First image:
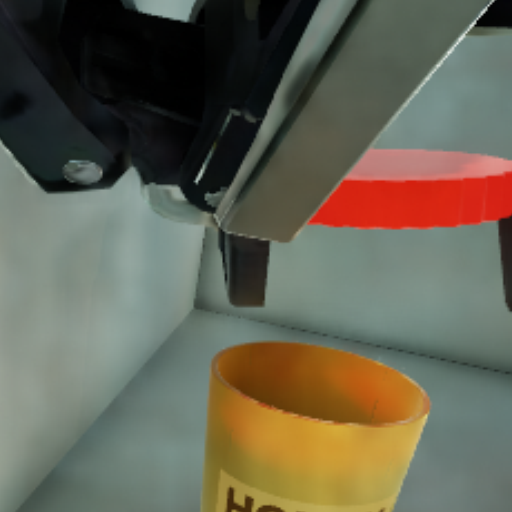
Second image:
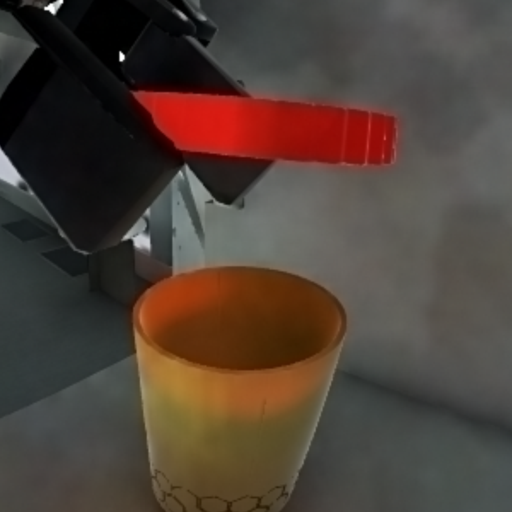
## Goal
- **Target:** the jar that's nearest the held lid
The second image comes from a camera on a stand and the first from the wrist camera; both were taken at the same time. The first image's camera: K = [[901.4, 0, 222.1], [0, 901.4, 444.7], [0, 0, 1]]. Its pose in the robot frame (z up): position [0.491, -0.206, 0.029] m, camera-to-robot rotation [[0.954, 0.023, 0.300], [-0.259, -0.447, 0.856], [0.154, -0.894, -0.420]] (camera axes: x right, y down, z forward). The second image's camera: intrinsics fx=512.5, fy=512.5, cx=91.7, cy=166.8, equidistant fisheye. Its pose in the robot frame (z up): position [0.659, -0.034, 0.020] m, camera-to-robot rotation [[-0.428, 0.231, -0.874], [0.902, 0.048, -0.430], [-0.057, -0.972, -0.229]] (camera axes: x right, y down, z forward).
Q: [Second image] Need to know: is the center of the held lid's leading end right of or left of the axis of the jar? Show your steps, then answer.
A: Bottom at (252, 147), jar at (240, 310)
Gap along the axis ≈ 35.3 mm
Pushed straight on, it lands at (244, 323)
Its miss has a component of 4.8 px right
Scale that way ≈ 4.88 px/mm
Offset = 4.8 / 4.88 = 1.0 mm
Final answer: right
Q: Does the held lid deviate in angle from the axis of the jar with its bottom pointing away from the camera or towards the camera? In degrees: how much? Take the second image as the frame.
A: 8 degrees towards
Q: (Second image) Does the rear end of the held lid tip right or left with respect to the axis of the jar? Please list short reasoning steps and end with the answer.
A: Bottom at (252, 147)
10 mm back along its center line: (256, 90)
If it were straight, that would be at (251, 90)
The difference has a component of 4.7 px right
At about 5.68 px/mm, that's 4.7 / 5.68 = 0.8 mm
Its rear end leans asin(0.8 / 10) = 5° that way, so its bottom points left
Final answer: right
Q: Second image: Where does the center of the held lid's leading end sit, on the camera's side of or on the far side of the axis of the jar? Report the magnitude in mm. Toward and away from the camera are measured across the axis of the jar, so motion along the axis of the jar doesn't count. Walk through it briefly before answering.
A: The second image: bottom at (252, 147), jar at (240, 310)
The first image: bottom at (379, 204), jar at (320, 379)
Let g be the gap along the axis, d the offset away from the second image's camera, and s the offset to the right in the second image
s ≈ 1.0 mm
In the second image it looks 28.2 mm out along the axis: 0.87 g + 0.49 d = 28.2
In the first image it looks 3.9 mm across the axis (right is positive): -0.84 d - 0.55 s = 3.9
Solving: g = 35.4 mm, d = -5.3 mm
Final answer: 5.3 mm to the camera's side
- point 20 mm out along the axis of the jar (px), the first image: (341, 283)
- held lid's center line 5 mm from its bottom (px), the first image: (381, 177)
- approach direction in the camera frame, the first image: [-0.15, 0.89, 0.42]
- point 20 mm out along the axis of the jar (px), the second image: (245, 219)
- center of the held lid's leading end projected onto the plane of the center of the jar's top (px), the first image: (340, 377)
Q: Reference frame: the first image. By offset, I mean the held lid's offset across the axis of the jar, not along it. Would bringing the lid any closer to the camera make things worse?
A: No
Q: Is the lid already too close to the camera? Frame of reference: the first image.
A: No
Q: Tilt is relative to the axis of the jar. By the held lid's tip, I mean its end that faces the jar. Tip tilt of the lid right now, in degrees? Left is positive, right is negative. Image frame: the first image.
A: -9°
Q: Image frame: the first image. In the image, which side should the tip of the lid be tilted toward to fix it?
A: Left
